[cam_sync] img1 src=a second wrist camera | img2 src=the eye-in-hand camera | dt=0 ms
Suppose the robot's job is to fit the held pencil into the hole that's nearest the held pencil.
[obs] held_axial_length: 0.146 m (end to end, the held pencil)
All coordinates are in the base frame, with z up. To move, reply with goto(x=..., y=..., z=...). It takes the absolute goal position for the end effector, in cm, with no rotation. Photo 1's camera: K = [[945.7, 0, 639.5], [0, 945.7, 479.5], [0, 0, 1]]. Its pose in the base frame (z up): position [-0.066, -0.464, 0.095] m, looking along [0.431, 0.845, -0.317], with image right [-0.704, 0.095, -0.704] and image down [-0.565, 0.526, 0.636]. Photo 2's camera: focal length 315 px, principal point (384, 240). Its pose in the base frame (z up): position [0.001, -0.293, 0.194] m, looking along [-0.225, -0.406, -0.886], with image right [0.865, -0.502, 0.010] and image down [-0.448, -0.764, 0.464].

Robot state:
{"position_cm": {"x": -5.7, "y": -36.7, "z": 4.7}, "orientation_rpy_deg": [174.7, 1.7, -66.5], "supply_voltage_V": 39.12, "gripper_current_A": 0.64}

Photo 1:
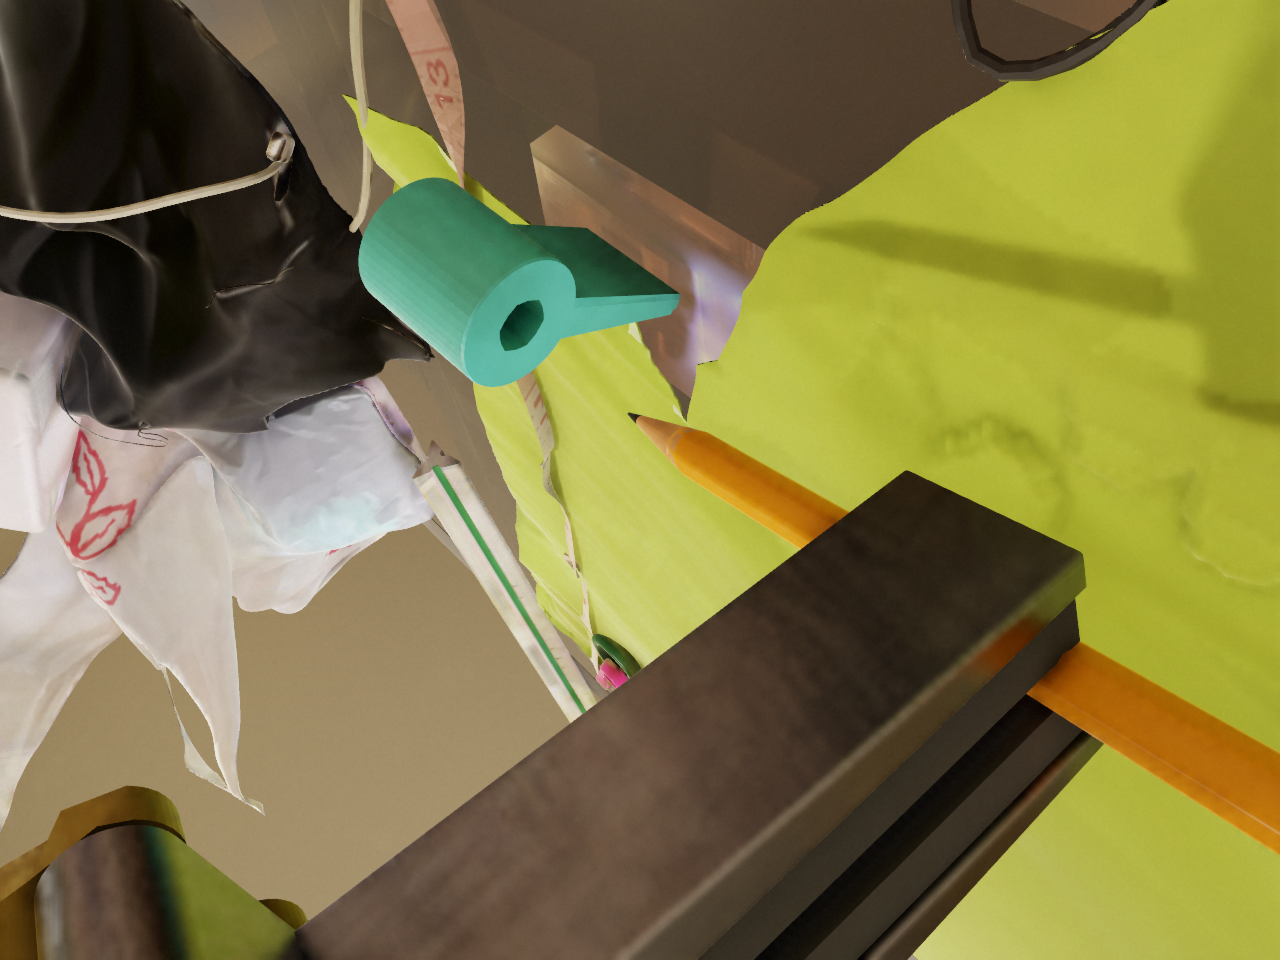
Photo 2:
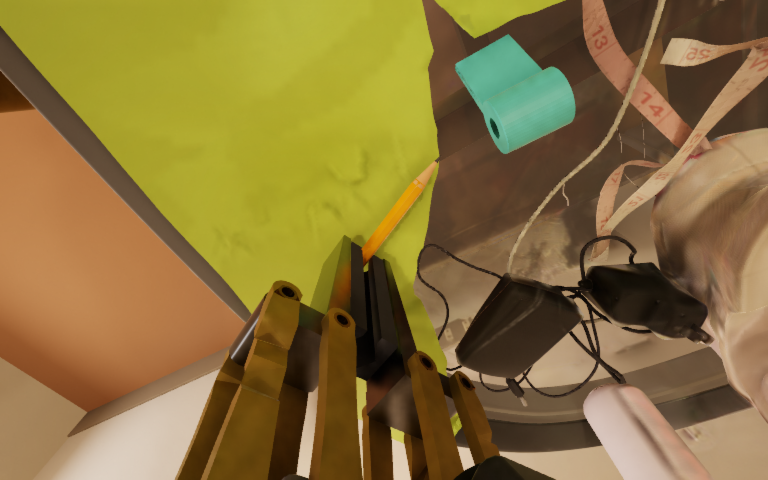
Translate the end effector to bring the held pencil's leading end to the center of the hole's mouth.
goto(x=-3.0, y=-36.8, z=4.7)
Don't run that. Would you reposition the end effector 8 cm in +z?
goto(x=-5.7, y=-36.7, z=12.7)
